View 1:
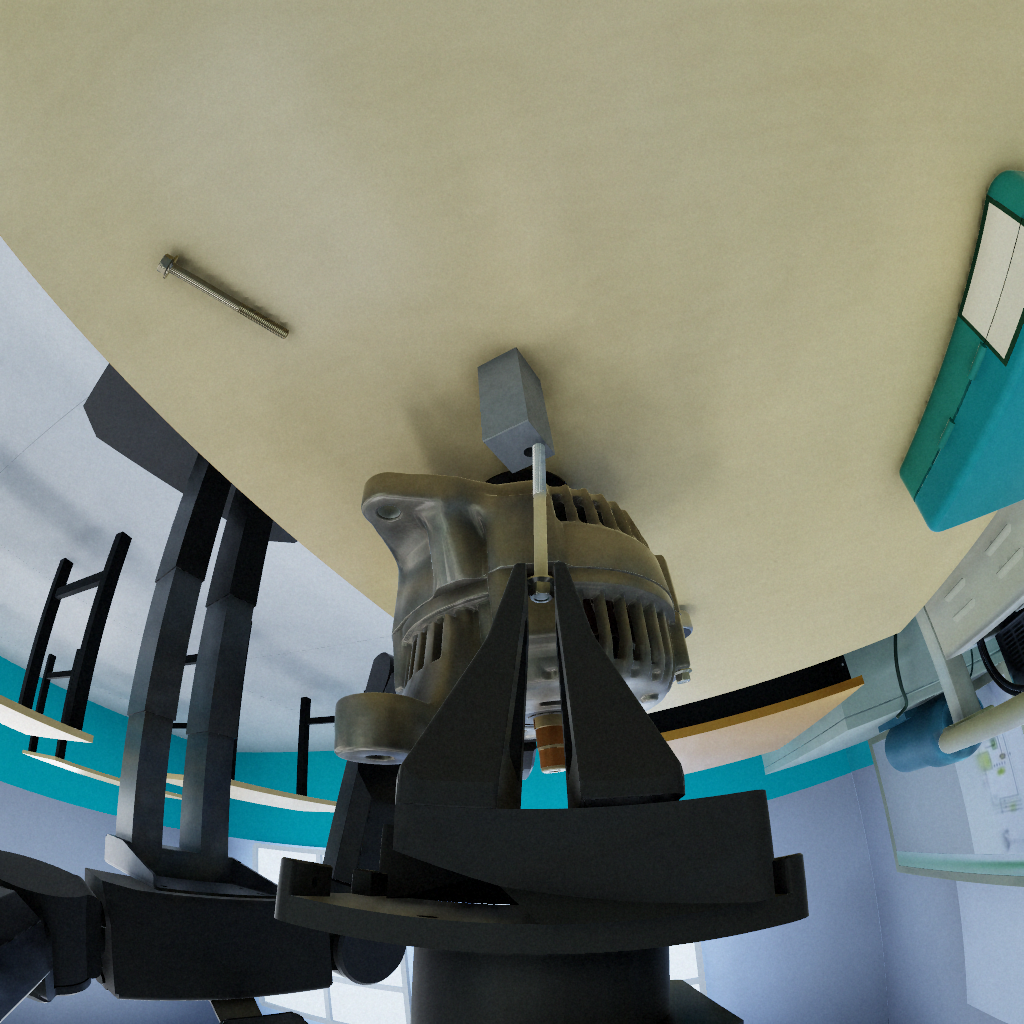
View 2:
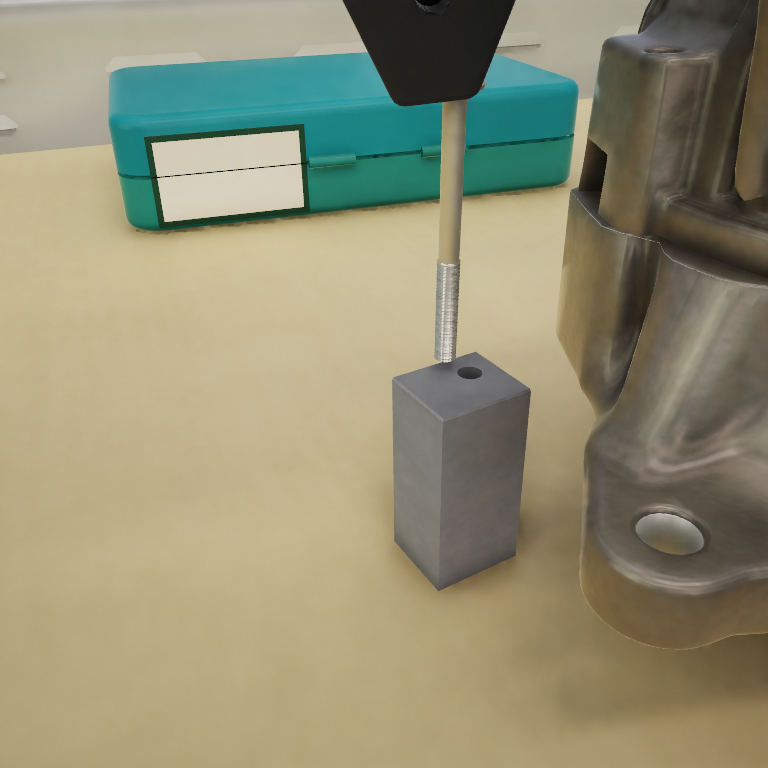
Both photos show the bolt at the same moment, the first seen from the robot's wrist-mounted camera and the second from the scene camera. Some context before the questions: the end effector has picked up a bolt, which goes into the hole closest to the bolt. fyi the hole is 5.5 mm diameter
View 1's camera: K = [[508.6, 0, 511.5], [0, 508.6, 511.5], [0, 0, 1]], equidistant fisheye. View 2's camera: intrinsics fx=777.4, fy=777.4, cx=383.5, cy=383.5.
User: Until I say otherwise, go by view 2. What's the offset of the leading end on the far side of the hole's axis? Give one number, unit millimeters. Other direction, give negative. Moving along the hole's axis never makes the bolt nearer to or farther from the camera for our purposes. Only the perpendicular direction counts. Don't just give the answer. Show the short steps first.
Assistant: View 2: leading end at [445, 358], hole at [469, 372]
View 1: leading end at [538, 446], hole at [530, 452]
Let g be the gap along the axis, d the offset away from view 2's camera, and s the offset to the right in view 2
s ≈ -5.5 mm
In view 2 it looks 2.9 mm out along the axis: 0.87 g + 0.5 d + 0.01 s = 2.9
In view 1 it looks 3.3 mm across the axis (right is positive): 0.97 d - 0.24 s = 3.3
Solving: g = 2.2 mm, d = 2.0 mm
Answer: 2.0
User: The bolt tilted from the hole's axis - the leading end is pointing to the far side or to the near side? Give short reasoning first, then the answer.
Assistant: If it were straight, the bolt would be seen about 61° from end-on
It's seen about 55° from end-on
Its tail end leans 61 - 55 = 6° to the near side, so its leading end points to the far side
Answer: Far side
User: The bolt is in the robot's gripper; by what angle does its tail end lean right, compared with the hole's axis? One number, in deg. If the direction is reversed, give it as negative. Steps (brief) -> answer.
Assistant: Leading end at [445, 358]
50 mm back along its center line: [453, 133]
If it were straight, that would be at [451, 125]
The difference has a component of 3.1 px right
At about 5.43 px/mm, that's 3.1 / 5.43 = 0.6 mm
Its tail end leans asin(0.6 / 50) = 1° that way, so its leading end points left
Answer: 1
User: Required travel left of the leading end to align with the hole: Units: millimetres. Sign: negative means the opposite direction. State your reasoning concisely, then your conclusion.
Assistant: Leading end at [445, 358], hole at [469, 372]
Gap along the axis ≈ 2.2 mm
Pushed straight in, it lands at [444, 367]
Its miss has a component of 25.3 px left
Scale that way ≈ 4.55 px/mm
Offset = 25.3 / 4.55 = 5.6 mm
Answer: -5.6
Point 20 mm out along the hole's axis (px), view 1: [536, 491]
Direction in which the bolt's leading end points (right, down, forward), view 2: [0.02, 0.80, 0.60]
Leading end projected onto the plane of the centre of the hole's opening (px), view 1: [537, 442]
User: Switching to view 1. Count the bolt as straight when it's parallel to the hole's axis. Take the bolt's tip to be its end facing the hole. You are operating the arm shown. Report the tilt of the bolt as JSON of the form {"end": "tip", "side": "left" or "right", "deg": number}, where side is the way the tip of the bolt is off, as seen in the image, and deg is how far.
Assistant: {"end": "tip", "side": "right", "deg": 6}
